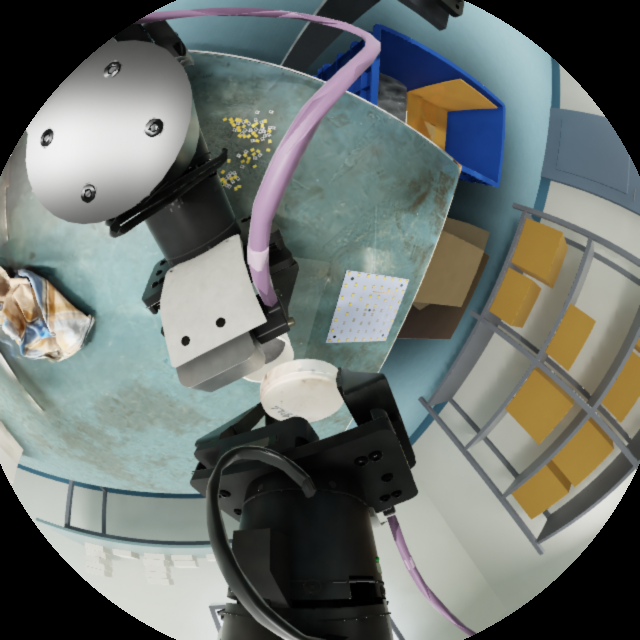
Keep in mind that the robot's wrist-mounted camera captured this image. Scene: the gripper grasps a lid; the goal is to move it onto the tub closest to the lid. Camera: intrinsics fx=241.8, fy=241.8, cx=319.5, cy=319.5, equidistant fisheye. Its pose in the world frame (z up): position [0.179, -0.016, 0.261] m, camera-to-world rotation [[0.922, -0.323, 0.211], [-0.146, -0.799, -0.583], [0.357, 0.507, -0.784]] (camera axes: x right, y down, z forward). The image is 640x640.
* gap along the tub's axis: 39.4 mm
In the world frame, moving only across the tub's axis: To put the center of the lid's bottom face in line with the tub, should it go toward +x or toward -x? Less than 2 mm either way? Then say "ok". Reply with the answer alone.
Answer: -x
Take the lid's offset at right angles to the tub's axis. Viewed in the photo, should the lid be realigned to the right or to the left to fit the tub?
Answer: Left
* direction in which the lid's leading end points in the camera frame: [-0.15, -0.60, 0.79]
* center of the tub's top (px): (264, 360)
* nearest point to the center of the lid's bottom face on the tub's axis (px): (274, 394)
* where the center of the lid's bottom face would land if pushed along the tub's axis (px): (288, 354)
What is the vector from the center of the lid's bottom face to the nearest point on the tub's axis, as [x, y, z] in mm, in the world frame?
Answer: [-21.5, 3.0, 0.0]
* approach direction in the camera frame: [-0.36, -0.51, 0.78]
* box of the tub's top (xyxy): [233, 335, 293, 382]
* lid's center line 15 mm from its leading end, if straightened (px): (308, 401)
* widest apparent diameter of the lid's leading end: 83 px
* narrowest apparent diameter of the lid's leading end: 50 px
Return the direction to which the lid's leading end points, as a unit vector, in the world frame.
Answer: [0.22, 0.04, -0.97]
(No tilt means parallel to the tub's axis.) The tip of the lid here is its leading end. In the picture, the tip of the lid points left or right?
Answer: right
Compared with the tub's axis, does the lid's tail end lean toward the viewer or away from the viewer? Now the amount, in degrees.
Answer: away, 3 degrees
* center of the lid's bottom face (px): (302, 386)
